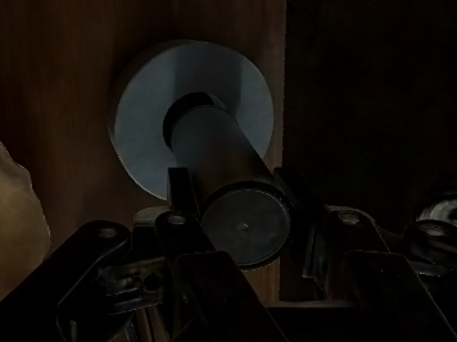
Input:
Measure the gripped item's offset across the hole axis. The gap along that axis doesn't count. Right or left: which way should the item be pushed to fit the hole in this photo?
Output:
It should be pushed to the left.

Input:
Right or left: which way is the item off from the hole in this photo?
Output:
It's off to the right.

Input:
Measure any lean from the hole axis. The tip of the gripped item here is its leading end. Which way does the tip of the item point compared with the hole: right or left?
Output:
Right

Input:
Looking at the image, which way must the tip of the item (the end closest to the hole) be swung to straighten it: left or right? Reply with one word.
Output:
left

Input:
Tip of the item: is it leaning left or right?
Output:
Right.

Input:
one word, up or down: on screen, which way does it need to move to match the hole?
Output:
up

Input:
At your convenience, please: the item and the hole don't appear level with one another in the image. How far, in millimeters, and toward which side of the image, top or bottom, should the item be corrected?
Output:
Toward the top, 4 mm

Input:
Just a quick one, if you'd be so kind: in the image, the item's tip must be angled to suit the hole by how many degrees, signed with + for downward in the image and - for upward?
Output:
+5°

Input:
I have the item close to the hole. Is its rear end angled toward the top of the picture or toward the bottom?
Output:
Bottom
